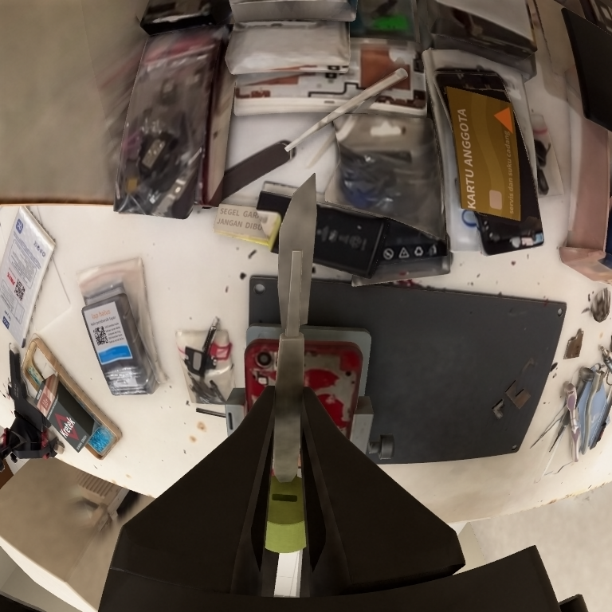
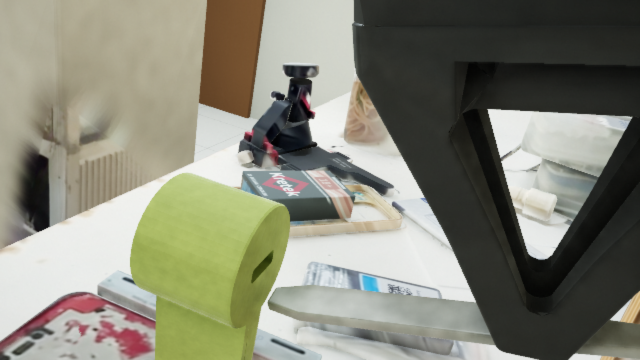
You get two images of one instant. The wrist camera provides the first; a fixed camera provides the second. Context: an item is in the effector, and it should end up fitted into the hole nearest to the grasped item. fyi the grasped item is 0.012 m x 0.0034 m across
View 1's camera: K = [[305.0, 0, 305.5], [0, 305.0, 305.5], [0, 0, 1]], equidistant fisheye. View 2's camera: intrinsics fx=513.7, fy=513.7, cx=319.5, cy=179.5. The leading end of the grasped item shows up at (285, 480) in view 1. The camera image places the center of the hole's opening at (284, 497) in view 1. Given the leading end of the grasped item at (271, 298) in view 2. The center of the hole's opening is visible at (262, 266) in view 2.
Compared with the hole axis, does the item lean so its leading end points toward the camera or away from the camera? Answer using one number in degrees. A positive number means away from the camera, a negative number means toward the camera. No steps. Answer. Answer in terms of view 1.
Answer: 18
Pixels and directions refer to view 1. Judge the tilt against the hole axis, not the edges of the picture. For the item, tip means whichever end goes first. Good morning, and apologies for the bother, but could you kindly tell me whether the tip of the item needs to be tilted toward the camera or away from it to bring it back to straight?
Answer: Toward
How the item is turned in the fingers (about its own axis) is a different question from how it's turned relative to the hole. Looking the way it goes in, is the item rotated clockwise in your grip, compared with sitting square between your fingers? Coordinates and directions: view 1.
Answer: No
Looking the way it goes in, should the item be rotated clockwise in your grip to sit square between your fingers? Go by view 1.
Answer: Yes
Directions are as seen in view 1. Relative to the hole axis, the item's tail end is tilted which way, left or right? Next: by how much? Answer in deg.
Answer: 0°
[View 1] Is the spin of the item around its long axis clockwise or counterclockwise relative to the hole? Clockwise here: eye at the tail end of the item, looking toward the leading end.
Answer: Counterclockwise
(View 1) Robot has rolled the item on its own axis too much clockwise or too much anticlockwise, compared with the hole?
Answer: anticlockwise
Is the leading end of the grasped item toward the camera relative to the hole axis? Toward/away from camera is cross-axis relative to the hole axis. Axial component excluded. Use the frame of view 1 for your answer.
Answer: No
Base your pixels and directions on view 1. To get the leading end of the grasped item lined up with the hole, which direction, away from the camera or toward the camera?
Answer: Toward
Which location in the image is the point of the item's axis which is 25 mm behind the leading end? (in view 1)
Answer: (286, 459)
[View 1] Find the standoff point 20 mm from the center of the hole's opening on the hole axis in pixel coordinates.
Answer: (284, 472)
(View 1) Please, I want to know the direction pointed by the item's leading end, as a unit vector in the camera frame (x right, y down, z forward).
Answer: [-0.07, 0.84, 0.54]
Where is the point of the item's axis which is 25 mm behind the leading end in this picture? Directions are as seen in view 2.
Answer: (355, 307)
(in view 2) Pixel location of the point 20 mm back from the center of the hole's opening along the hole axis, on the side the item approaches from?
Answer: (329, 291)
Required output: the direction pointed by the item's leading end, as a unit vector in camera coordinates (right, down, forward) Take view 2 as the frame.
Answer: [-0.92, -0.01, 0.39]
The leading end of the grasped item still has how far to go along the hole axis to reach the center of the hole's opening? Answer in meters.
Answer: 0.004 m
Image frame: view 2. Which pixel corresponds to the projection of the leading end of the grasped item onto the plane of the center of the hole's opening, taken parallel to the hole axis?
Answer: (259, 293)
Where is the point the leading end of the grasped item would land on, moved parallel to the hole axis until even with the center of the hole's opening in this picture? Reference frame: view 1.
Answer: (285, 484)
